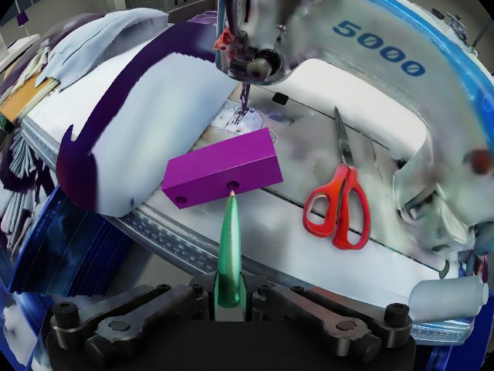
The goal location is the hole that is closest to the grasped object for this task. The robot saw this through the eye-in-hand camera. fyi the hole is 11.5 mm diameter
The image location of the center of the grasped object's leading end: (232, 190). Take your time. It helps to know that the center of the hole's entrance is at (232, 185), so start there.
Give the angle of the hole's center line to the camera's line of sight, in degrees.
48.1 degrees
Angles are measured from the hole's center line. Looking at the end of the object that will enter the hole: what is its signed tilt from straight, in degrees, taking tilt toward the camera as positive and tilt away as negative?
7.1°
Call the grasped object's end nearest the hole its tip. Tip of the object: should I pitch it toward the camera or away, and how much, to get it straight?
Away, 7.1°
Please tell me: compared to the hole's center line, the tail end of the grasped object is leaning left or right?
Left
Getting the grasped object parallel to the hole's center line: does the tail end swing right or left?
Right
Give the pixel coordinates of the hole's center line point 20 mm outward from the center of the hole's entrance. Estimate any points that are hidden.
(233, 204)
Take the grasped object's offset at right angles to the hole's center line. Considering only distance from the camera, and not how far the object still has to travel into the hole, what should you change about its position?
Move it closer to the camera
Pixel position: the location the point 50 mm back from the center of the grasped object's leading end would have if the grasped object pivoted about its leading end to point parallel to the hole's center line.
(235, 243)
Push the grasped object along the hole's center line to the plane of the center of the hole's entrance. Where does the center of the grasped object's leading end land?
(232, 188)
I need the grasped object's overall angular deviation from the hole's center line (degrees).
8.6 degrees
